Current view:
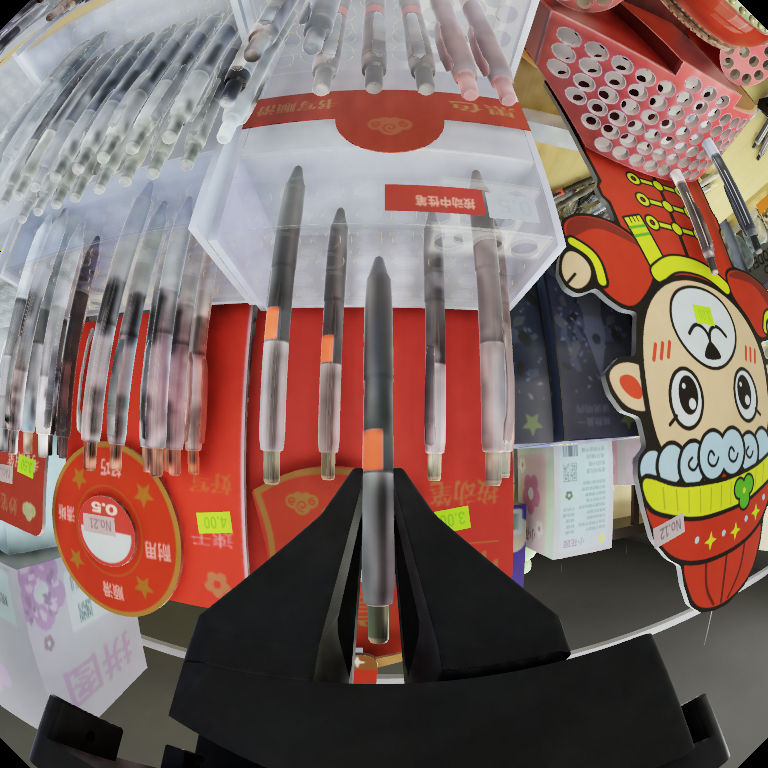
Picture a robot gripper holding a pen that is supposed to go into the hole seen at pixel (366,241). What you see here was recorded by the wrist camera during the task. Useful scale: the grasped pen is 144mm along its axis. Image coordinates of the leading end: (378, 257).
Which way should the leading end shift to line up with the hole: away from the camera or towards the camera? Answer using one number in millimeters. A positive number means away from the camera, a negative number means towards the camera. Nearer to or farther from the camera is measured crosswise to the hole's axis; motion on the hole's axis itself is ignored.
-6.9
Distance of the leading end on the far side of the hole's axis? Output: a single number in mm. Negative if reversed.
6.9
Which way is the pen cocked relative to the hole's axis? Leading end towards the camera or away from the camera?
Away
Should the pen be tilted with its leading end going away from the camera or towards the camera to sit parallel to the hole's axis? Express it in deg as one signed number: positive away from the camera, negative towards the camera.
-12
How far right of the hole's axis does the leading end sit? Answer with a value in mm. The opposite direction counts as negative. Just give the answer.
5.3
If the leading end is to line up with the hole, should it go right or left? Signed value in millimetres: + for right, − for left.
-5.3
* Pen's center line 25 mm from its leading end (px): (378, 303)
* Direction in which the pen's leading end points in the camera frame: [0.00, -0.91, 0.40]
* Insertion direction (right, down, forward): [0.00, -0.98, 0.21]
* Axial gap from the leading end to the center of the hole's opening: 3.9 mm
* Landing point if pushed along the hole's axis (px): (378, 250)
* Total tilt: 12°
